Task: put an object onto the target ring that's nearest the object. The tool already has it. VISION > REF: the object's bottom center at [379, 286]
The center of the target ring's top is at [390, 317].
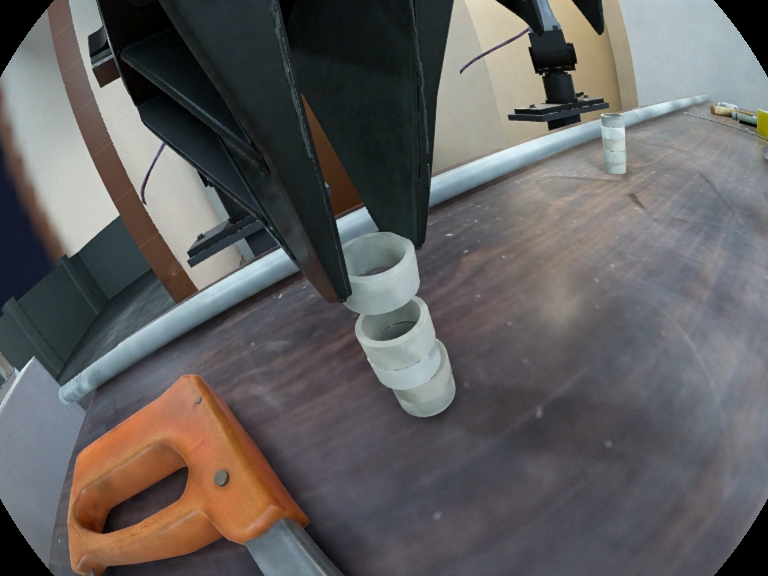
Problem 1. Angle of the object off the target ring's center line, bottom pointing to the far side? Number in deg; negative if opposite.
+7
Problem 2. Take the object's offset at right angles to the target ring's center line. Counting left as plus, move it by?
0.6 mm
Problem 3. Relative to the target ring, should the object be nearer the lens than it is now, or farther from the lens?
Nearer
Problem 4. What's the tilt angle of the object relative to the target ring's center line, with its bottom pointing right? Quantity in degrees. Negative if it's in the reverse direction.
-6
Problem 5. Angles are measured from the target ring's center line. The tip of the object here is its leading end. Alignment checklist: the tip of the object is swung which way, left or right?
left
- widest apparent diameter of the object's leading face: 80 px
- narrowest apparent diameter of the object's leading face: 51 px
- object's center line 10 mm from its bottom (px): [371, 255]
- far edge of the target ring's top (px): [381, 297]
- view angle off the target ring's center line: 52°
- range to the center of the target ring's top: 8.3 cm
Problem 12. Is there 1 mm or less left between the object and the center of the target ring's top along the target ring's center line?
no
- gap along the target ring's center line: 9.4 mm
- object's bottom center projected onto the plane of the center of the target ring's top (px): [390, 312]
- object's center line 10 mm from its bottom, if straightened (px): [366, 254]
